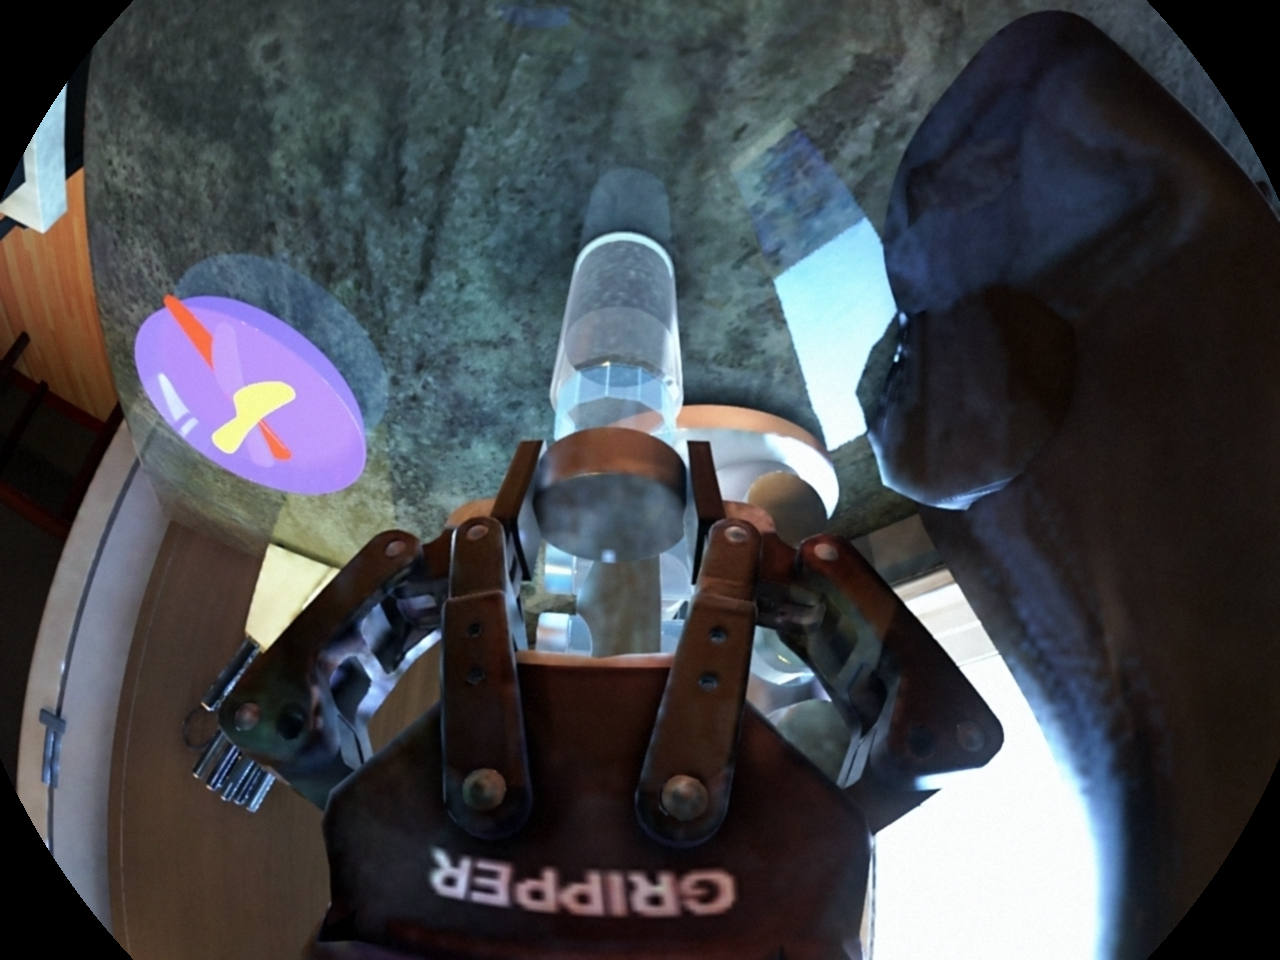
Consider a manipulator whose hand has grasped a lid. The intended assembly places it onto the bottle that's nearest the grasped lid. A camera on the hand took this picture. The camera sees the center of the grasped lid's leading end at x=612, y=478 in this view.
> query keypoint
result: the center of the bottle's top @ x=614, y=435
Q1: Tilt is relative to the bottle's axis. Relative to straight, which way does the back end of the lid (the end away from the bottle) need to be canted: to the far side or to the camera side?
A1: Far side
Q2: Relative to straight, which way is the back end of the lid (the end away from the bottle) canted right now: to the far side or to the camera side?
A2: Camera side
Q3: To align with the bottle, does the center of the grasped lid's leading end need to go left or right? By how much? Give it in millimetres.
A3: 0.1 mm left
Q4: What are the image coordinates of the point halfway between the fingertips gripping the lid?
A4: x=613, y=467
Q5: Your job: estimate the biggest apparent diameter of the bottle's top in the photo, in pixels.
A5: 121
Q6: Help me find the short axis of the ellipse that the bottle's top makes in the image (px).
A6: 75
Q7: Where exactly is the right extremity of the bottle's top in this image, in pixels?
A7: x=674, y=438
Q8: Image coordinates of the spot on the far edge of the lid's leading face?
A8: x=610, y=521
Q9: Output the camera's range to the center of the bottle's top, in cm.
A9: 14.5 cm
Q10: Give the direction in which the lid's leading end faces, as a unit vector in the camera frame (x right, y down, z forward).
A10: [0.00, -0.78, 0.63]
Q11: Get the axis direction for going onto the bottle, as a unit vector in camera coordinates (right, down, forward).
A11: [0.01, -0.84, 0.54]
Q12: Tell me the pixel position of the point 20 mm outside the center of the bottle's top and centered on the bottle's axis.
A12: x=611, y=492
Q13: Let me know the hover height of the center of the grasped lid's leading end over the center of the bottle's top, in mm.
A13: 15.3
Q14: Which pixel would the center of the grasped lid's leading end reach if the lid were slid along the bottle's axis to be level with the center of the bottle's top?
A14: x=614, y=436
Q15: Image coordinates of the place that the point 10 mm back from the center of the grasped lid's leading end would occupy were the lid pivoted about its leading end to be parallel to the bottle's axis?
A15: x=610, y=509
